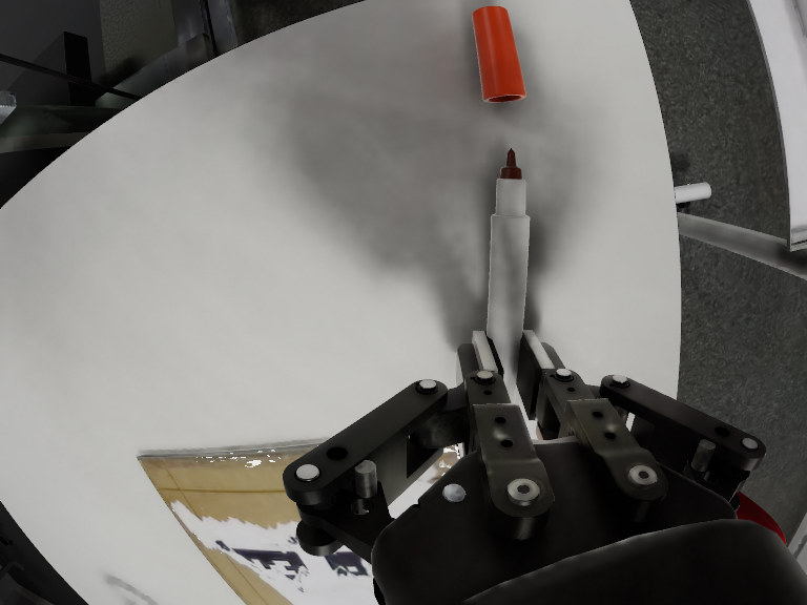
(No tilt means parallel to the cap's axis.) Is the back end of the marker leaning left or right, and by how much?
Left, 7°
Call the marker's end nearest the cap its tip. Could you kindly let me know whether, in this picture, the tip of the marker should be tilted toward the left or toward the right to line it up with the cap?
The tip should be tilted toward the left.
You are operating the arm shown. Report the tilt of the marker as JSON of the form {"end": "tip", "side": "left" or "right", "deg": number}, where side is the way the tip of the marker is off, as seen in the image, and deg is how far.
{"end": "tip", "side": "right", "deg": 7}
